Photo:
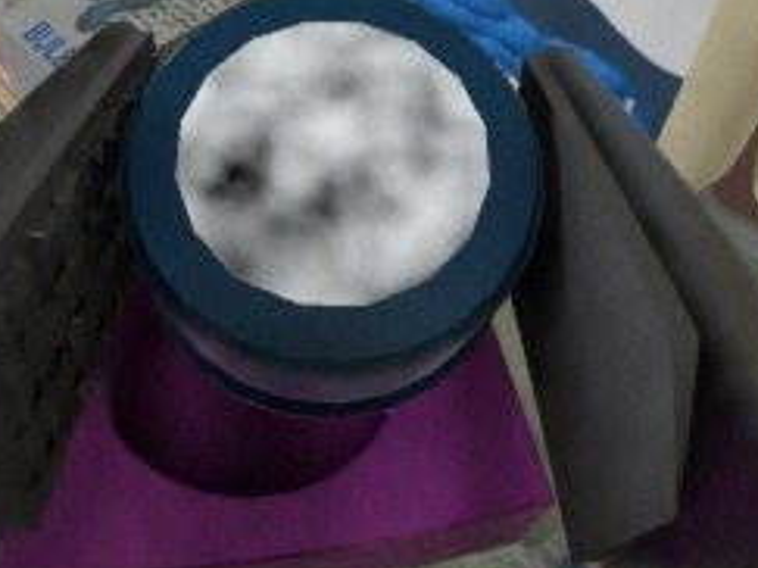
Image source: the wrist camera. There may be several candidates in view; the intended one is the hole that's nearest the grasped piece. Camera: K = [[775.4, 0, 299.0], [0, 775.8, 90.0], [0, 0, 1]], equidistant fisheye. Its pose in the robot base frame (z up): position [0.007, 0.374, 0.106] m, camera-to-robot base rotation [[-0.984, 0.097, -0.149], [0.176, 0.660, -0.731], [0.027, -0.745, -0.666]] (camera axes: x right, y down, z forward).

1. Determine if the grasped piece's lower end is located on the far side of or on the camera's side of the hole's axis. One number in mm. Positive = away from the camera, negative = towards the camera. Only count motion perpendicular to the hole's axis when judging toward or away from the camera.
1.1
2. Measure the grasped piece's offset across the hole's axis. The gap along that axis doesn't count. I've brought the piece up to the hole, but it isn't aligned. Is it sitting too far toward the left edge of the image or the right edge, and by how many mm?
The right edge, 10.0 mm
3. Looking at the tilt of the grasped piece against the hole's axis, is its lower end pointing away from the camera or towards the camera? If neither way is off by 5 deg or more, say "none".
away
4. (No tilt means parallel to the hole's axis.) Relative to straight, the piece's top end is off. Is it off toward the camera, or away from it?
toward
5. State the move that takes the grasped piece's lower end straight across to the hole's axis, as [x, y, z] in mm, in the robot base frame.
[10.0, -0.7, 0.0]
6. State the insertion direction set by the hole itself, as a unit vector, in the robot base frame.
[0.00, 0.00, -1.00]
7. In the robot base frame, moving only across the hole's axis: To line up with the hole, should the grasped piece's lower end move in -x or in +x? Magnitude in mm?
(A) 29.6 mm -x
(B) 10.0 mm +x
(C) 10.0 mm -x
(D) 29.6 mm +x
B
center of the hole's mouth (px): [246, 350]
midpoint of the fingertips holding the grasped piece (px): [334, 137]
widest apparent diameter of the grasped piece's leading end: 353 px
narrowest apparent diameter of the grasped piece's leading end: 332 px
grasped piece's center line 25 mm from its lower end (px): [333, 152]
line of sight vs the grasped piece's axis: 19 deg
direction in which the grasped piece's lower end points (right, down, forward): [0.01, 0.50, 0.87]
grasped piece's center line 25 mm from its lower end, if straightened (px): [340, 82]
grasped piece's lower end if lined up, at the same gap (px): [241, 249]
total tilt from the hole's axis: 18 deg
